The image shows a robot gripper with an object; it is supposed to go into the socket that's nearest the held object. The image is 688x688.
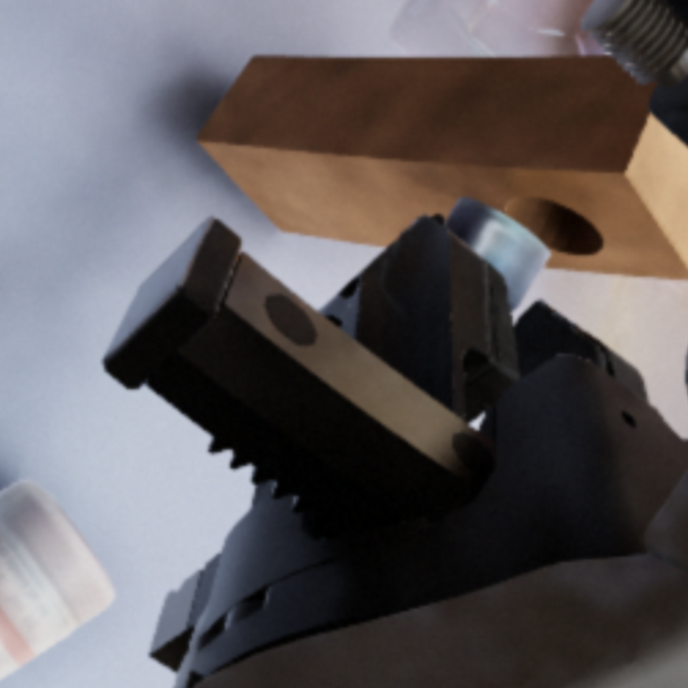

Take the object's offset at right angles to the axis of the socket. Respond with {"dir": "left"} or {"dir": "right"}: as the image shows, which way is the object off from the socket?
{"dir": "left"}
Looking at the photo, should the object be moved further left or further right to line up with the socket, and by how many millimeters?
Further right, 7.5 mm
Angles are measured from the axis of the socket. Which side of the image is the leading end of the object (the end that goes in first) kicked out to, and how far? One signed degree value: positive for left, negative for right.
-6°
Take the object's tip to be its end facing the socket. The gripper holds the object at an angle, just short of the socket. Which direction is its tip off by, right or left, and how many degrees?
Right, 6 degrees
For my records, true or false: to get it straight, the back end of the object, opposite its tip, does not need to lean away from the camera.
True
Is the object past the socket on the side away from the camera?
No
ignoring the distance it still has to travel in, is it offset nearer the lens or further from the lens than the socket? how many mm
nearer the lens, 6.5 mm
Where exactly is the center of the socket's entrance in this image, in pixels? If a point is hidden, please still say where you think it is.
(554, 226)
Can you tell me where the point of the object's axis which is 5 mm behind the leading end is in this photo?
(488, 252)
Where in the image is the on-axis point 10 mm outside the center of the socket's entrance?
(532, 275)
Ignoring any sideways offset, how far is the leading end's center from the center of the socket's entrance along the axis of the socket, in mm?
7.0 mm
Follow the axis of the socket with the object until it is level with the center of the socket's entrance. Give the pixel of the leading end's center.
(520, 193)
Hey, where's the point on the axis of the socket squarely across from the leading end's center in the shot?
(539, 260)
